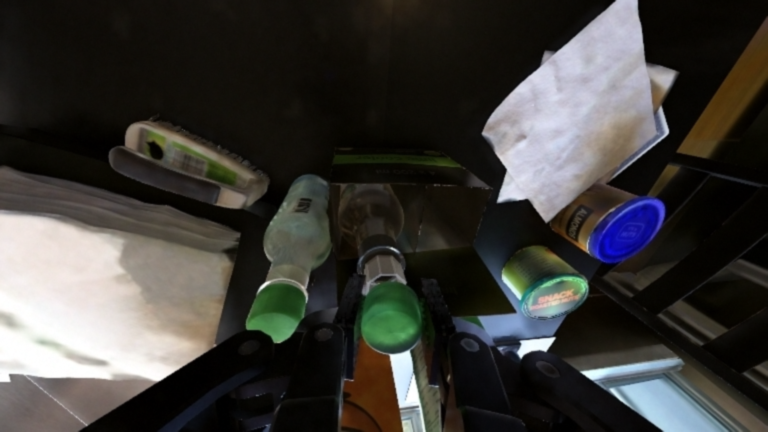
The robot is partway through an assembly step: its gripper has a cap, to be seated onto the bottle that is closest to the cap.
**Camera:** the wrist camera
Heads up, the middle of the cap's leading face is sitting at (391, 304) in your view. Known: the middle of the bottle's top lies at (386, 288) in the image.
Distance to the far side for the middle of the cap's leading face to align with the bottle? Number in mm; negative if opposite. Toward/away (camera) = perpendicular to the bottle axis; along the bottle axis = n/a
-5
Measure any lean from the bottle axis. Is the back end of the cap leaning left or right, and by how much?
Left, 8°
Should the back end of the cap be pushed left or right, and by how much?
Right, 8°
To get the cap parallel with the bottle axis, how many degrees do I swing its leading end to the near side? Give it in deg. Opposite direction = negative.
13
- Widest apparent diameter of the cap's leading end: 54 px
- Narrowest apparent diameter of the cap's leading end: 45 px
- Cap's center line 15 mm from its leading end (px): (391, 329)
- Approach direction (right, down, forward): [-0.15, -0.48, 0.87]
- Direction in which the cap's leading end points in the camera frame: [0.03, -0.30, 0.95]
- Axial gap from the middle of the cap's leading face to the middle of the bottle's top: 5 mm
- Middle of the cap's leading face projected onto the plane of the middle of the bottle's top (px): (389, 295)
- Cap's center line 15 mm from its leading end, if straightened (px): (398, 333)
